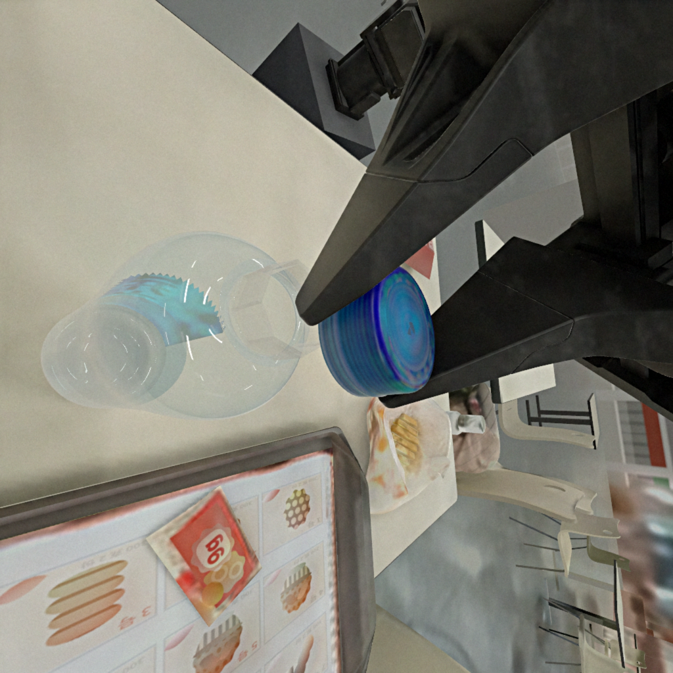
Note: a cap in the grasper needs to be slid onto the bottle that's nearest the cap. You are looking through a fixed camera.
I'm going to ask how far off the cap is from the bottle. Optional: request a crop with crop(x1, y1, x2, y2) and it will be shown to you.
crop(120, 260, 390, 530)
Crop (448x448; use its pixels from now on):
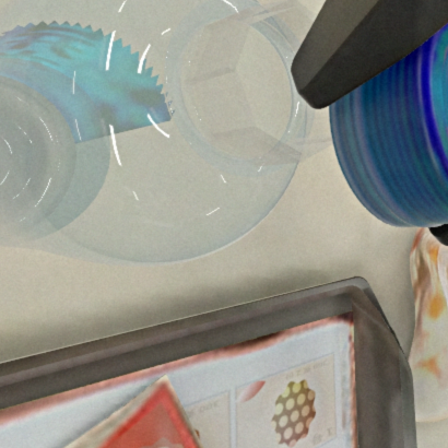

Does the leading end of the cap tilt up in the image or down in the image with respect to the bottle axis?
Down

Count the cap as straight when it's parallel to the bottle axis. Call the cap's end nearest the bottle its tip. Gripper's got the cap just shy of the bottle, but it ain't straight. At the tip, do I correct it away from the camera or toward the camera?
Away

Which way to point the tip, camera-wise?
Away from the camera.

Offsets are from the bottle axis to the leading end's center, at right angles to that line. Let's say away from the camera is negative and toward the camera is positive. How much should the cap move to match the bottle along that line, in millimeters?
+8 mm

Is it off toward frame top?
No

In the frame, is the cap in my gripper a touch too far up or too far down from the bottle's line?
down
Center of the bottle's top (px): (298, 78)
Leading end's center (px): (395, 127)
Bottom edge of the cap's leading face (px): (417, 222)
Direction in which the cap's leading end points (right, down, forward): [-0.76, 0.16, 0.63]
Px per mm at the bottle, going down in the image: 6.1
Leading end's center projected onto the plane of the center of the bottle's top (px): (342, 135)
